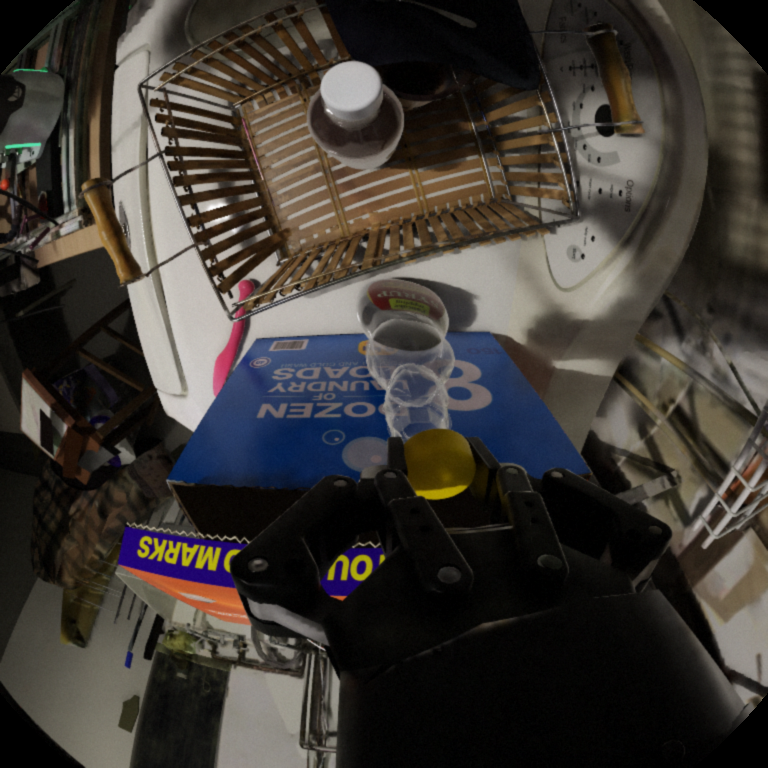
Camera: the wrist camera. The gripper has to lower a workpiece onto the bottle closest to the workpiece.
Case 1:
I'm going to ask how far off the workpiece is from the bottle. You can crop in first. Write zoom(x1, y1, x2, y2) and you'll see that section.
zoom(340, 340, 510, 510)
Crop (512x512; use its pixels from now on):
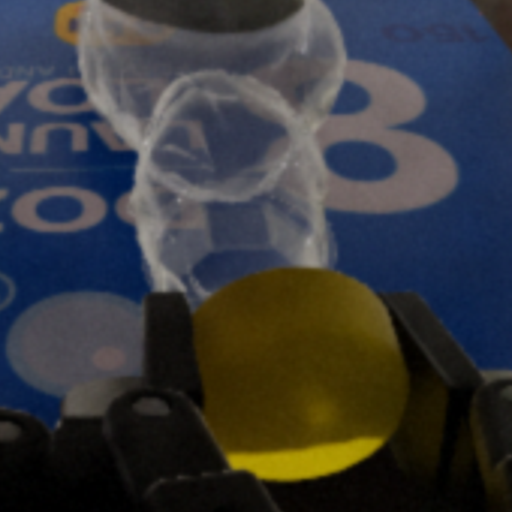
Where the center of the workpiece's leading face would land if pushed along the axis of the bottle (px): [278, 303]
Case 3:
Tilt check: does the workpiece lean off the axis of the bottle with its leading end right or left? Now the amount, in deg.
Left, 1°
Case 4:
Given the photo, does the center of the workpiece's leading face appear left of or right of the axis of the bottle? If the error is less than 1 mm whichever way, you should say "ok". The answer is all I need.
Right
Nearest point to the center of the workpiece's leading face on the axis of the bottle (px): [247, 353]
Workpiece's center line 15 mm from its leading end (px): [300, 414]
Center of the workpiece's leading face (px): [286, 346]
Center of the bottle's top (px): [240, 309]
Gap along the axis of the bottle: 11.0 mm
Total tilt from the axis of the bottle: 1°
